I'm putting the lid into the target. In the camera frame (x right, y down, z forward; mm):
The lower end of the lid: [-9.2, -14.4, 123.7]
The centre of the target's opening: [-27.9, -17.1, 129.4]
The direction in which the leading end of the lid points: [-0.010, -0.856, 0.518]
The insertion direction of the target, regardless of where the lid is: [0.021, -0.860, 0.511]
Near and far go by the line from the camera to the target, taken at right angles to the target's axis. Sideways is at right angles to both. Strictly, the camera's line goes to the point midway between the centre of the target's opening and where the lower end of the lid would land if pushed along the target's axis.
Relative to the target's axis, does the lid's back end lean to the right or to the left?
right

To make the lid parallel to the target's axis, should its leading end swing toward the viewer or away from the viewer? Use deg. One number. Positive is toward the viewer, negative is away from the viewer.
1

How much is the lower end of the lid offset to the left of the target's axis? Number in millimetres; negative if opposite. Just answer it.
-17.8

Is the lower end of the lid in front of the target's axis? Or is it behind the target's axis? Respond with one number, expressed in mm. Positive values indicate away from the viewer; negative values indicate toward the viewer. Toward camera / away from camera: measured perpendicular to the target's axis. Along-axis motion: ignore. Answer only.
-7.1
